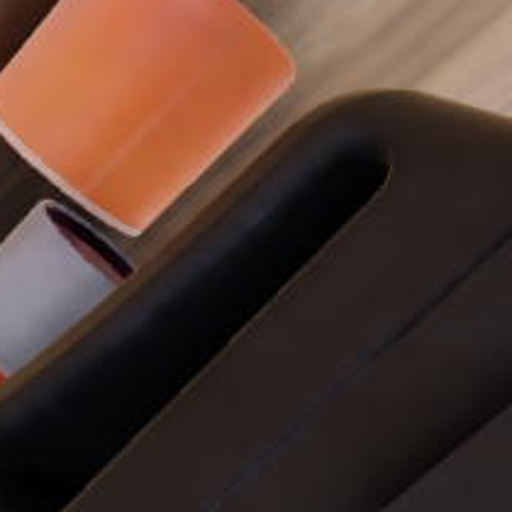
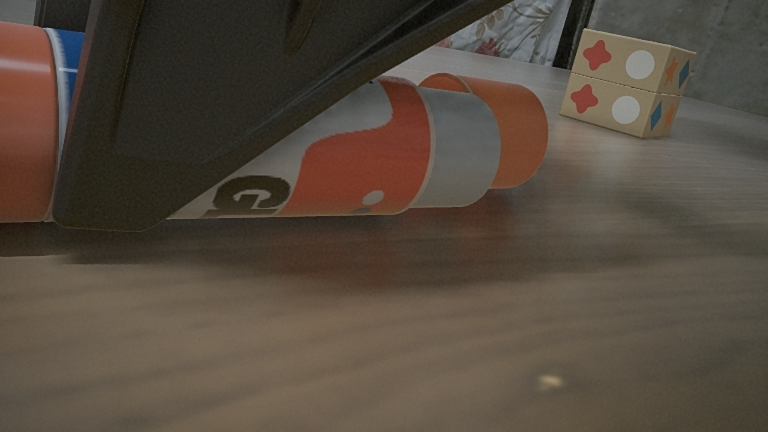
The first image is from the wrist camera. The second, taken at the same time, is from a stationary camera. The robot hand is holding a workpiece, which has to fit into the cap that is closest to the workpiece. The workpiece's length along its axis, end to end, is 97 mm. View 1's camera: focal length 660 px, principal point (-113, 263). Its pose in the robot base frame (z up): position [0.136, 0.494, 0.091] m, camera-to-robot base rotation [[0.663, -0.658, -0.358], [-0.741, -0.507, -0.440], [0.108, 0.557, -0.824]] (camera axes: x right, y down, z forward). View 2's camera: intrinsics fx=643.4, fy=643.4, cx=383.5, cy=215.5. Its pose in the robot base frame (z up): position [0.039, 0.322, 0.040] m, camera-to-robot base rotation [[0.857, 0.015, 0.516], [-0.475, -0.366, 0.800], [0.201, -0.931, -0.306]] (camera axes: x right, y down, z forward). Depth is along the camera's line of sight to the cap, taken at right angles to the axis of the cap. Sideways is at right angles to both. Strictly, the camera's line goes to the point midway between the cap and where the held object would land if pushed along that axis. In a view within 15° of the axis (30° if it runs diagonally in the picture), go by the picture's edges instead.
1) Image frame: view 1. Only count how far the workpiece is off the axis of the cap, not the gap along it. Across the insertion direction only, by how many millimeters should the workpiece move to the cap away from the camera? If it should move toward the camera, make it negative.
-9.5 mm

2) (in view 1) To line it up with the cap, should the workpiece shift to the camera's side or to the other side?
the camera's side

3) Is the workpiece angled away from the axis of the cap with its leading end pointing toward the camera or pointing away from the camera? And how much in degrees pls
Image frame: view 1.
0°

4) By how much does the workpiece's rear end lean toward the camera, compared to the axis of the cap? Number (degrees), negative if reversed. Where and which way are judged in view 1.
0

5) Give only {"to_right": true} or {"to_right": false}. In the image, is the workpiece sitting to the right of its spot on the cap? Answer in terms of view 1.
{"to_right": true}

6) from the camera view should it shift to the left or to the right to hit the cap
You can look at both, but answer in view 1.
to the left
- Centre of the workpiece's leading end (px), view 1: (104, 253)
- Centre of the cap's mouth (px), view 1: (58, 165)
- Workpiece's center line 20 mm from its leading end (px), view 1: (13, 343)
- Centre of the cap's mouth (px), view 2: (436, 131)
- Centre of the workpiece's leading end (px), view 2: (459, 150)
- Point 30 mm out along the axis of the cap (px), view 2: (327, 123)
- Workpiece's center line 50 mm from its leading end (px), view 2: (238, 137)
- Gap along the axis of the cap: 0.65 cm
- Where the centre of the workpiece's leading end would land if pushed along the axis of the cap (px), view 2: (481, 151)
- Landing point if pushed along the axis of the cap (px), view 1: (136, 221)
